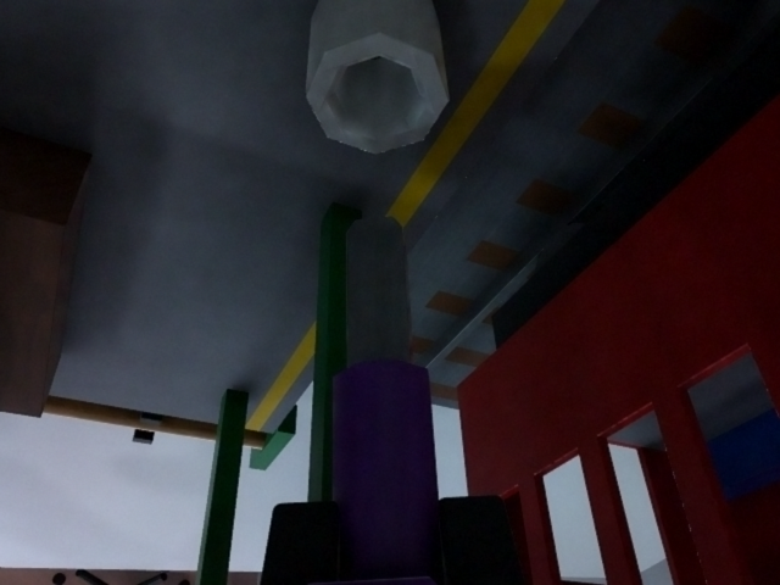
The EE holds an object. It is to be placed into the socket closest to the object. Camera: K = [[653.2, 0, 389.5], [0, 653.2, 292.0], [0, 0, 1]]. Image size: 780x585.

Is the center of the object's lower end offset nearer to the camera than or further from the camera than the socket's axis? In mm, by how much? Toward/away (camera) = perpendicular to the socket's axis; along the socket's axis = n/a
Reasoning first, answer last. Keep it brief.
Leading end at (376, 228), socket at (377, 99)
Gap along the axis ≈ 24.4 mm
Pushed straight in, it lands at (374, 123)
Its miss has a component of 24.1 px further from the camera
Scale that way ≈ 4.95 px/mm
Offset = 24.1 / 4.95 = 4.9 mm
Answer: Further, 4.9 mm
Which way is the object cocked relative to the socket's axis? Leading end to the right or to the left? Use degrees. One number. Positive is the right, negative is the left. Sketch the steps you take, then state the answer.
Leading end at (376, 228)
30 mm back along its center line: (384, 423)
If it were straight, that would be at (381, 412)
The difference has a component of 2.9 px to the right
At about 8.2 px/mm, that's 2.9 / 8.2 = 0.4 mm
Its rear end leans asin(0.4 / 30) = 1° that way, so its leading end points to the left
Answer: -1
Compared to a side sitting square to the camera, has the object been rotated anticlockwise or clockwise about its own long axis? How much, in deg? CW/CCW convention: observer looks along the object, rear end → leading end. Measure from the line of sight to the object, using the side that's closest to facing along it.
Anticlockwise, 6°
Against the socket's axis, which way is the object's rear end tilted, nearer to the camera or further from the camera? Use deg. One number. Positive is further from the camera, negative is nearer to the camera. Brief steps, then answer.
Leading end at (376, 228)
30 mm back along its center line: (384, 423)
If it were straight, that would be at (381, 412)
The difference has a component of 12.9 px further from the camera
At about 3.74 px/mm, that's 12.9 / 3.74 = 3.4 mm
Its rear end leans asin(3.4 / 30) = 7° that way, so its leading end points nearer to the camera
Answer: 7
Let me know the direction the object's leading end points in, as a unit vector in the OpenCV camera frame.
[-0.04, -0.86, 0.51]
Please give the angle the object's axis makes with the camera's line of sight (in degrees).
54°
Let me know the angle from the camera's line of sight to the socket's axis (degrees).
36°
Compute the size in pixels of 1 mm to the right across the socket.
6.1
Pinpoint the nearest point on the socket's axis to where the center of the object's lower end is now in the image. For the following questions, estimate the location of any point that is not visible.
(380, 204)
